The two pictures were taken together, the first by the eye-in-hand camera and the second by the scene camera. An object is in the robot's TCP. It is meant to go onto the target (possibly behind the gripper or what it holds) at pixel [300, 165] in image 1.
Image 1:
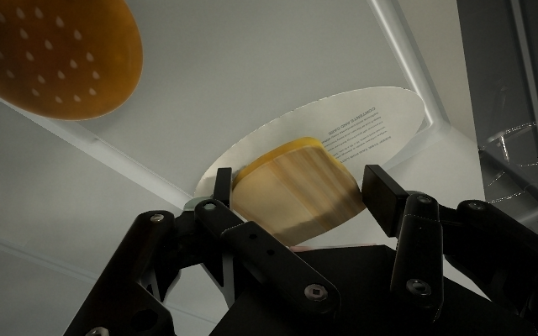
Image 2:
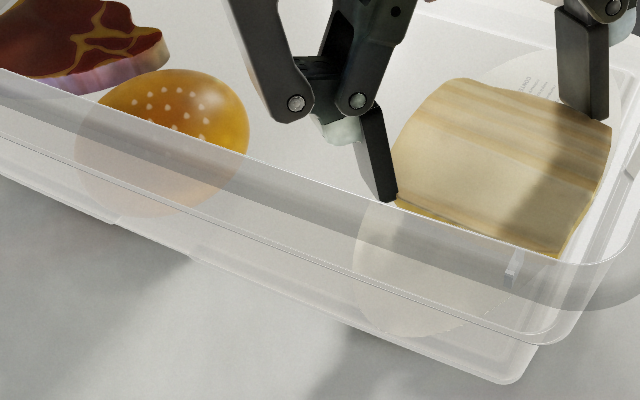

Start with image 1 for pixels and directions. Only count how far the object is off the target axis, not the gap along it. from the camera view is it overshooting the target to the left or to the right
to the left
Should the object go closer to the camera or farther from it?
Closer
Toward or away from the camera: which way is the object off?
Away from the camera
